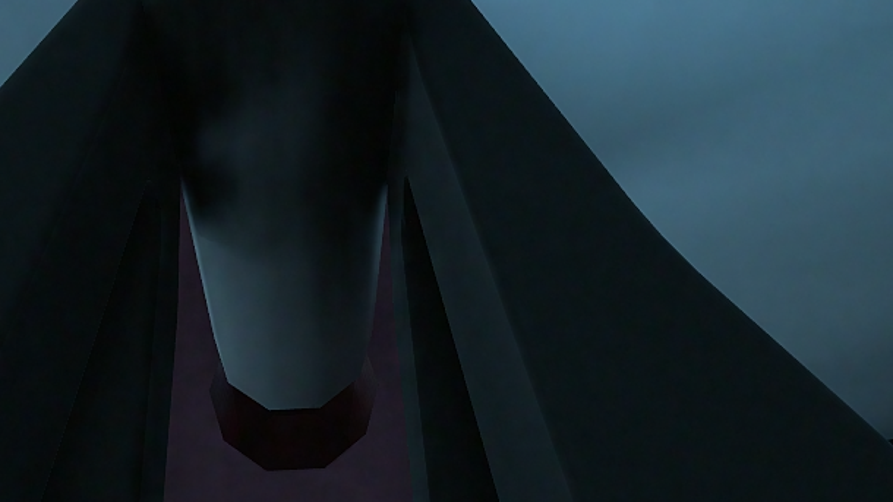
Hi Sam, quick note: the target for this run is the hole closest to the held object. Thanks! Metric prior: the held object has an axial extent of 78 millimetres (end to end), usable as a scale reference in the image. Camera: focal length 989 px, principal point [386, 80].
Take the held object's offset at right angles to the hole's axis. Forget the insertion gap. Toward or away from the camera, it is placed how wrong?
Too much toward the camera
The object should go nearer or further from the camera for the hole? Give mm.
Further, 3.3 mm.
